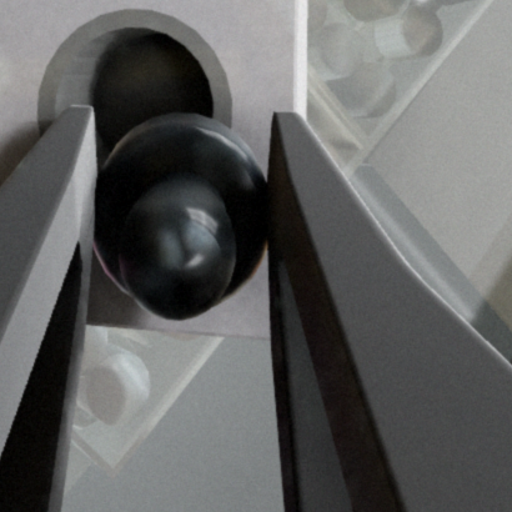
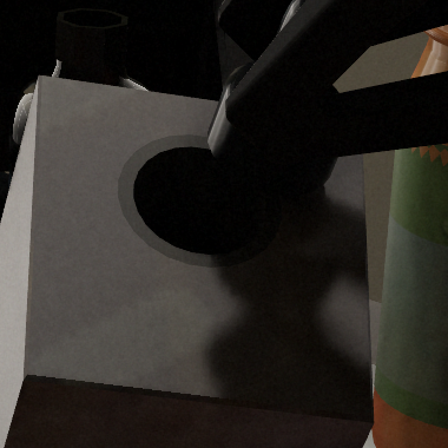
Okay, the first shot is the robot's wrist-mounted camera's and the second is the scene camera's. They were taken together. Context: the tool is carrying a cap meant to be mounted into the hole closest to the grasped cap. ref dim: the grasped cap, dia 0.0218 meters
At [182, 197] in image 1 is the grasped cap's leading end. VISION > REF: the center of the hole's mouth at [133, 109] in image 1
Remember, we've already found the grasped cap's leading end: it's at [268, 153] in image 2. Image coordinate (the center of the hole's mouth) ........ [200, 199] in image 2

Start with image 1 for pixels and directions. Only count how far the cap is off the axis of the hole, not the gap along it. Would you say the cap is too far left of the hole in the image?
No
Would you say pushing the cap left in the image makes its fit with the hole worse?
No
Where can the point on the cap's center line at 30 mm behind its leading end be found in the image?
[176, 258]
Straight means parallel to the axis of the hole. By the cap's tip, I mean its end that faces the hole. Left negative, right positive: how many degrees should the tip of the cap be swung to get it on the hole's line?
8.2°
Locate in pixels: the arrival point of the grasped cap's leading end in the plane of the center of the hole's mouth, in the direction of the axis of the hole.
[187, 192]
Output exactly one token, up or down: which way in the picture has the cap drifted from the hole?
down
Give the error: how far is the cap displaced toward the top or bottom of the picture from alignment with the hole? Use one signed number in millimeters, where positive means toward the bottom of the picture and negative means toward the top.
+11.0 mm
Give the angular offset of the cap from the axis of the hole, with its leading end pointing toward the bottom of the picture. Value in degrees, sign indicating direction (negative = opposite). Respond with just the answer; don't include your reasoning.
-3.8
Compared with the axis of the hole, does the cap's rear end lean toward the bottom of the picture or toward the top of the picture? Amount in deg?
Down, 3.8°
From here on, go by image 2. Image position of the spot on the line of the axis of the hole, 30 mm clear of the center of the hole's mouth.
[240, 84]
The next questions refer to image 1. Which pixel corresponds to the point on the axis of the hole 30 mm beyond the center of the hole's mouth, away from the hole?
[74, 119]
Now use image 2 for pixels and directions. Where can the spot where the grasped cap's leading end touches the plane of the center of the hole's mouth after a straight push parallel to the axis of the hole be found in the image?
[262, 171]
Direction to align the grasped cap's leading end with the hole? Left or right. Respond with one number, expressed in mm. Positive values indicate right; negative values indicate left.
-8.2
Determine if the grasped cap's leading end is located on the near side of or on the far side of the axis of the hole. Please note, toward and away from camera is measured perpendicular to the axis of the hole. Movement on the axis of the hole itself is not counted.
Far side
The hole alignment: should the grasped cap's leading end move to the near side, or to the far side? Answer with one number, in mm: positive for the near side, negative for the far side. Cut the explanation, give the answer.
10.7
